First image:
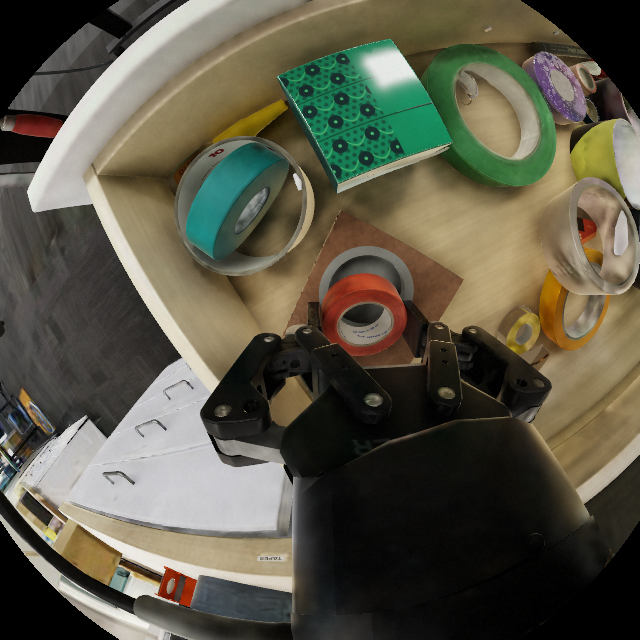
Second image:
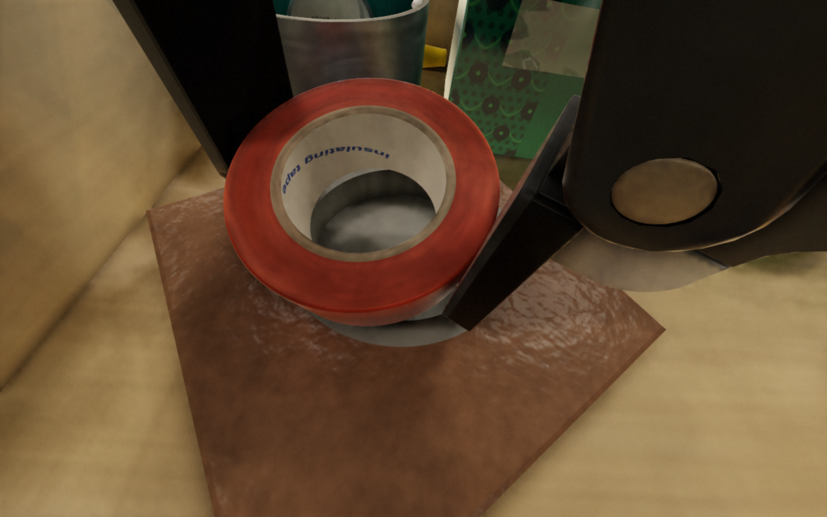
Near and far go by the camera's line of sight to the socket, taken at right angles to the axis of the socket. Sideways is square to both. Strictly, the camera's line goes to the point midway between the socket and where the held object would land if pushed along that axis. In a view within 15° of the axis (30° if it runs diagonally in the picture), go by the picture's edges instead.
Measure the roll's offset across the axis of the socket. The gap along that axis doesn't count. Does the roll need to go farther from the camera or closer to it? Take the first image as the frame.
Closer to the camera, by 5.1 mm.
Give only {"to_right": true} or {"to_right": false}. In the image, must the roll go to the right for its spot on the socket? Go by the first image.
{"to_right": true}
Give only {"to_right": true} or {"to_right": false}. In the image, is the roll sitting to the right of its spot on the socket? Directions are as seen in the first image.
{"to_right": false}
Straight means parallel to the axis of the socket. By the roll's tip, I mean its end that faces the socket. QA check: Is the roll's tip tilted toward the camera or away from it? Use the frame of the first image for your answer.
The tip is tilted 14° toward the camera.
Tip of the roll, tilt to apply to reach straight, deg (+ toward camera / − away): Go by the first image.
-14°
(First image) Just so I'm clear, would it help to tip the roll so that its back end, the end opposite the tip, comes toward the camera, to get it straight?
Yes
